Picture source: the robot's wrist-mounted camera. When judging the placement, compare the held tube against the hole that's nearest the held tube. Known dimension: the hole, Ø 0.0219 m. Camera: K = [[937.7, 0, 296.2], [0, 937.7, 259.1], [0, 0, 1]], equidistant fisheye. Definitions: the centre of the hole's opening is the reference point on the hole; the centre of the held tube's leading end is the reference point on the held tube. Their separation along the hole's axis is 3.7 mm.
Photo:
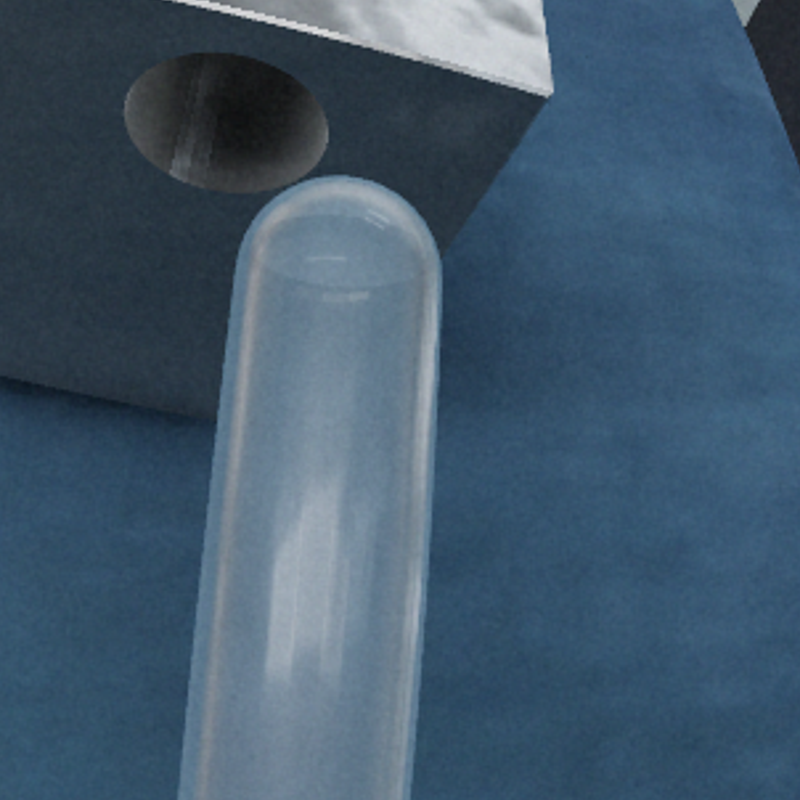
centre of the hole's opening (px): [225, 128]
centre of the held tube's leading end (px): [345, 187]
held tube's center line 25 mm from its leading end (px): [327, 419]
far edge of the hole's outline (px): [221, 191]
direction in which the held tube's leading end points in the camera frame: [0.09, -0.92, 0.38]
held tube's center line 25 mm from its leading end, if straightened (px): [327, 400]
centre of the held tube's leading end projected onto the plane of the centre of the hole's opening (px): [347, 160]

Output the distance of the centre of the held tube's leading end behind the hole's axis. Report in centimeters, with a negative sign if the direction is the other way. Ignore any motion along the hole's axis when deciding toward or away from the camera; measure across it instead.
0.3

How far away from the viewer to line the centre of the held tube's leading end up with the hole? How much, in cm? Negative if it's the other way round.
-0.3

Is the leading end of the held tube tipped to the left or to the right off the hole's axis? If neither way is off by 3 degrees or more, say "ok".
ok

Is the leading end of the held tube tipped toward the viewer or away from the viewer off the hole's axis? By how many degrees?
12 degrees toward

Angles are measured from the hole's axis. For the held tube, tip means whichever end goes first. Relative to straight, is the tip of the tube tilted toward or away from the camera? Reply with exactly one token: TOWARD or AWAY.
TOWARD
